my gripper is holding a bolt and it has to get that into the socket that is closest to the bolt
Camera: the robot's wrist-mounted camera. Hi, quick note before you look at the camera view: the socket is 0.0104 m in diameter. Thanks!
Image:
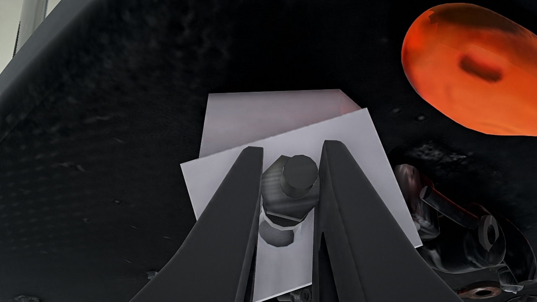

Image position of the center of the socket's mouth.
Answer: x=279, y=224

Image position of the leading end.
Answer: x=284, y=208

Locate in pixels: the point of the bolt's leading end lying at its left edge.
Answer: x=261, y=207

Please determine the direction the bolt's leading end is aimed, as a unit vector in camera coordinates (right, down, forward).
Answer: [-0.04, 0.28, 0.96]

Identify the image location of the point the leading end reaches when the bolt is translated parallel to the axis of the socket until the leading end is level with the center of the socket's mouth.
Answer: x=280, y=217

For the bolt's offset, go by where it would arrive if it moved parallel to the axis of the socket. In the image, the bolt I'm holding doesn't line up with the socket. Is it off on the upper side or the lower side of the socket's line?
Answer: upper

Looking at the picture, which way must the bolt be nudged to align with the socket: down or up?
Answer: Down

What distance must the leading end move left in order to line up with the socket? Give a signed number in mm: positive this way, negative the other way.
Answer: 0.3

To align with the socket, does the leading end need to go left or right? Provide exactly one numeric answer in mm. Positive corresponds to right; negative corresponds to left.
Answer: -0.3
